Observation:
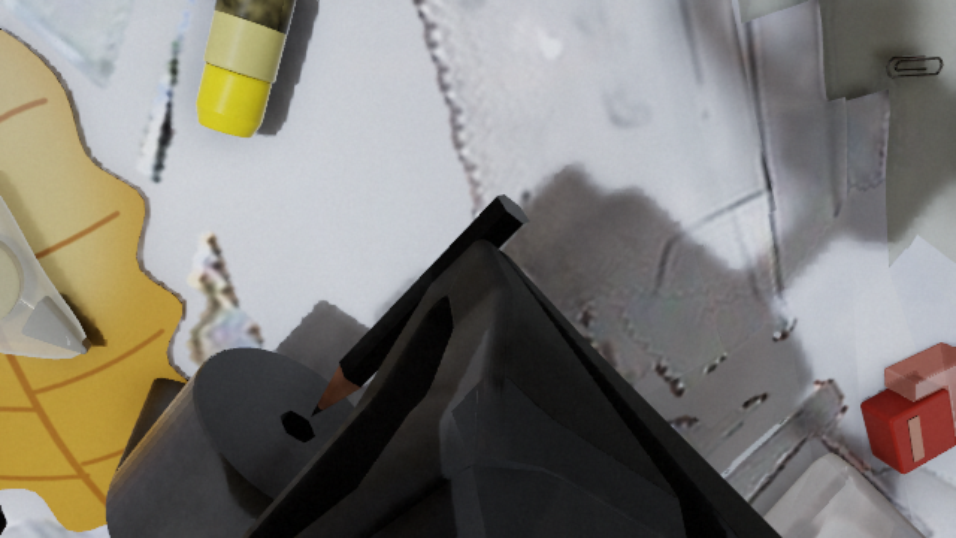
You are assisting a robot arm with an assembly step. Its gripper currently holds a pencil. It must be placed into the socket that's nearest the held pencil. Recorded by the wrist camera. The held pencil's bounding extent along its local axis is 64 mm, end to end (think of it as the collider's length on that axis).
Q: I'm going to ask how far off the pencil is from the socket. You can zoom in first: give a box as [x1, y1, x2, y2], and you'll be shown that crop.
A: [230, 320, 400, 490]
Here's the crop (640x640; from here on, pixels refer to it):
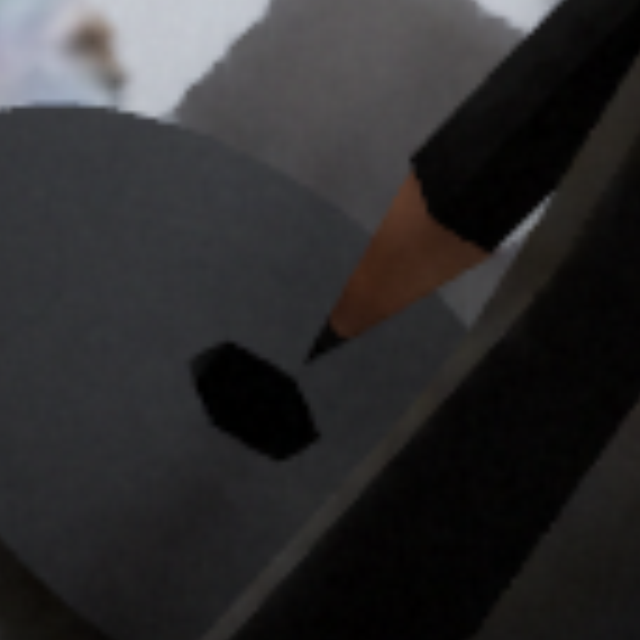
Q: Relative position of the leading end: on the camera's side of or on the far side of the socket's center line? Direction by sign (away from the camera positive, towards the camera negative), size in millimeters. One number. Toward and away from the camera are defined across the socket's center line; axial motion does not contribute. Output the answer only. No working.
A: 2
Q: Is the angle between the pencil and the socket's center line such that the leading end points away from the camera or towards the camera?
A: away
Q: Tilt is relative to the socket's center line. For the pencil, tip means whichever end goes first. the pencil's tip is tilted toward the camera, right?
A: no
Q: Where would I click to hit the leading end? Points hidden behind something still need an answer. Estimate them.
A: [303, 365]
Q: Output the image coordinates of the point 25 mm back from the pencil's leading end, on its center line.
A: [568, 93]
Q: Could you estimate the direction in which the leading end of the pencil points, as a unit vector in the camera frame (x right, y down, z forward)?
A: [-0.65, 0.66, 0.38]
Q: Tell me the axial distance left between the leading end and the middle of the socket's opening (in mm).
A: 3 mm
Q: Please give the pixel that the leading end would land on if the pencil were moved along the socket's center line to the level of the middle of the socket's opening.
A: [276, 396]
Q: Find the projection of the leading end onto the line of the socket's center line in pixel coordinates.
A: [282, 368]
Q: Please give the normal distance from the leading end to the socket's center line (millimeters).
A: 2 mm
